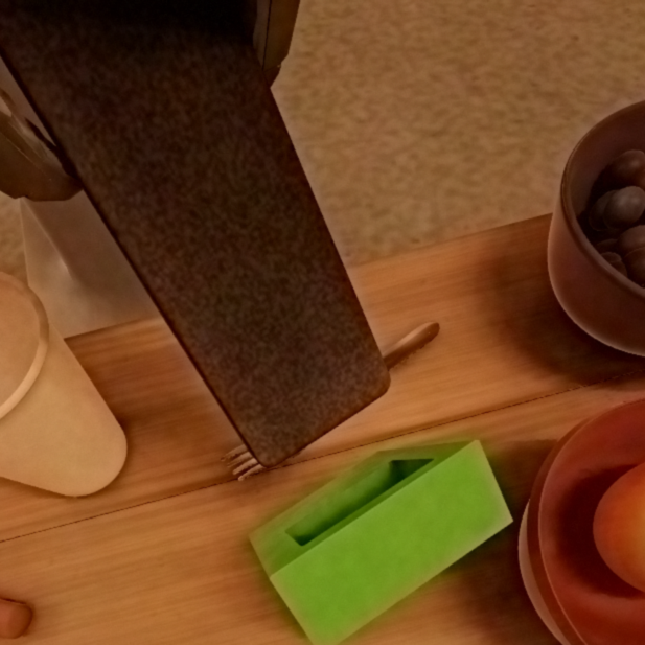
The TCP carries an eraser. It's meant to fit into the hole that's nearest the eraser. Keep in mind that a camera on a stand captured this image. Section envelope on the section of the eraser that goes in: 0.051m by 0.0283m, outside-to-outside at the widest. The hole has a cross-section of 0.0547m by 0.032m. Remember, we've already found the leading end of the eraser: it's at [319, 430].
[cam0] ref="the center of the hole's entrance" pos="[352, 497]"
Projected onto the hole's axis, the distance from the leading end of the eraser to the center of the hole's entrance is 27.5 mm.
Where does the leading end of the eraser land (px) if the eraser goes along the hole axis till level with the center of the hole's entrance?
[354, 495]
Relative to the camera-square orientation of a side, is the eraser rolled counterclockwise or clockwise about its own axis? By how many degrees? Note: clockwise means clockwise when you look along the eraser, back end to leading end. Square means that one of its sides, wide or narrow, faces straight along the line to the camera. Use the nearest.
12.6 degrees counterclockwise
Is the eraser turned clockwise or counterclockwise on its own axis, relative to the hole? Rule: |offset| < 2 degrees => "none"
clockwise
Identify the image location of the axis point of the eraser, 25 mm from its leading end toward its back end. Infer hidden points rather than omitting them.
[283, 363]
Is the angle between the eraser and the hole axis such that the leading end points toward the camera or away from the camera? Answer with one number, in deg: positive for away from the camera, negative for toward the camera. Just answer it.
+7.4
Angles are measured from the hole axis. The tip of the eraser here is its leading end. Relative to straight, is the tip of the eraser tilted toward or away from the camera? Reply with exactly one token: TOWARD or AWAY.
AWAY
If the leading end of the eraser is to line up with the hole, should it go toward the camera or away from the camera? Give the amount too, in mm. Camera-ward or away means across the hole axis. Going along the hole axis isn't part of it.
1 mm toward
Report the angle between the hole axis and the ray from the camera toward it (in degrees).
75.3
